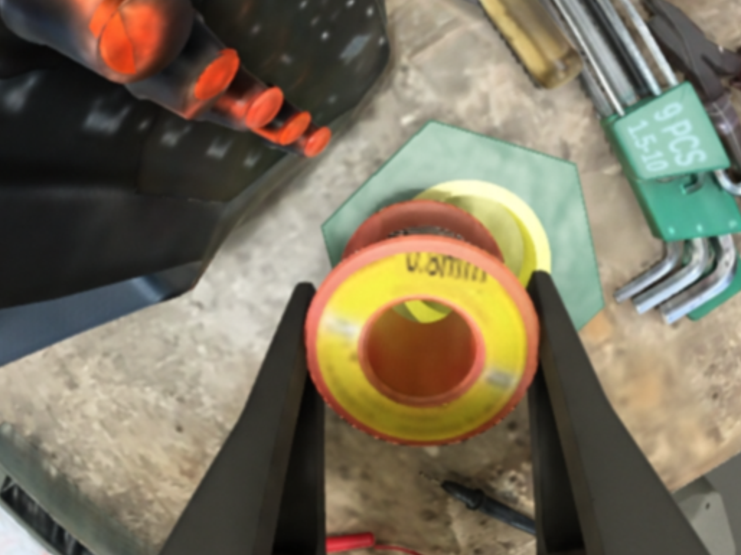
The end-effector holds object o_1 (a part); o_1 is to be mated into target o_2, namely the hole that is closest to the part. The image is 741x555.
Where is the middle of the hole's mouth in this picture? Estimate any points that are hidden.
(467, 268)
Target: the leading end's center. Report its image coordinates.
(423, 284)
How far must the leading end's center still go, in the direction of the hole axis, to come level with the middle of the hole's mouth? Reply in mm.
Can't tell exactly from nearly end-on: roughly 17 to 36 mm. A side view would settle it.
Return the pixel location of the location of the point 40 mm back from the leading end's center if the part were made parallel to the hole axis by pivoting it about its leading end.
(420, 326)
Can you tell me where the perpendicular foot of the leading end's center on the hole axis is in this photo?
(473, 288)
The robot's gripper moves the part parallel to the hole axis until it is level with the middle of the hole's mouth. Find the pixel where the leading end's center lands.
(424, 264)
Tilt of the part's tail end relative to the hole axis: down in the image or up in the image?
Down
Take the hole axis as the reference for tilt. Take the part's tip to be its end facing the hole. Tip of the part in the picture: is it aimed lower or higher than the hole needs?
higher
